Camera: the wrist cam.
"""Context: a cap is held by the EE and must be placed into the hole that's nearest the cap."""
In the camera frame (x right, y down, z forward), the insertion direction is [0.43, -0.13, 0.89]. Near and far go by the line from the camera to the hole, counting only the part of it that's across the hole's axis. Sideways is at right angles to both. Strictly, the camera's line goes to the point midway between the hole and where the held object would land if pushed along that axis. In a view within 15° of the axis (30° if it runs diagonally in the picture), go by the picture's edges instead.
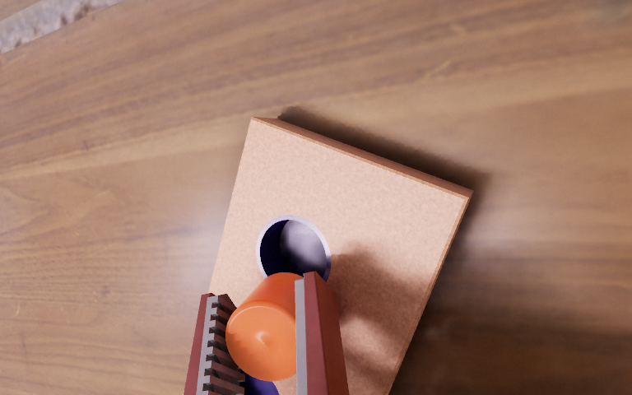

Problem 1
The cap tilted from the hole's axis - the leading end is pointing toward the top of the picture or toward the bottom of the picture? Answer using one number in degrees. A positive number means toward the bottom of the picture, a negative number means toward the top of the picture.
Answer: -9
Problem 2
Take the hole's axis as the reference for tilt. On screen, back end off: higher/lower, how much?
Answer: Lower, 9°
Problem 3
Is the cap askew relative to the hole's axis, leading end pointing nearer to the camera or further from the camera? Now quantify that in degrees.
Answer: further, 9°
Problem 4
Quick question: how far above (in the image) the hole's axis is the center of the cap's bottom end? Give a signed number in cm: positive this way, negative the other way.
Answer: -1.48
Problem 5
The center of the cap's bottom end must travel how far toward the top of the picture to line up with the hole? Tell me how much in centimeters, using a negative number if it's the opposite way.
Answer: 1.48
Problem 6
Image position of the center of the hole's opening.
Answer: (291, 257)
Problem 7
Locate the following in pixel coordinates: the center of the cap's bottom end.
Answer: (288, 308)
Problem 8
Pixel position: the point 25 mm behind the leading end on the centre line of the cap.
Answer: (264, 343)
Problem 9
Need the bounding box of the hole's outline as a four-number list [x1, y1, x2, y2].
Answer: [259, 219, 326, 293]
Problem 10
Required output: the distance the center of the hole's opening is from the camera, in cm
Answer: 15.2 cm
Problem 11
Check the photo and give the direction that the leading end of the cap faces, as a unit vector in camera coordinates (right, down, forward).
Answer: [0.22, -0.17, 0.96]
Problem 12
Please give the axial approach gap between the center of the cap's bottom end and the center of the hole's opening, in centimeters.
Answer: 0.51 cm
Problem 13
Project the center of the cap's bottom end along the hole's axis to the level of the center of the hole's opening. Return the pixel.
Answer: (295, 303)
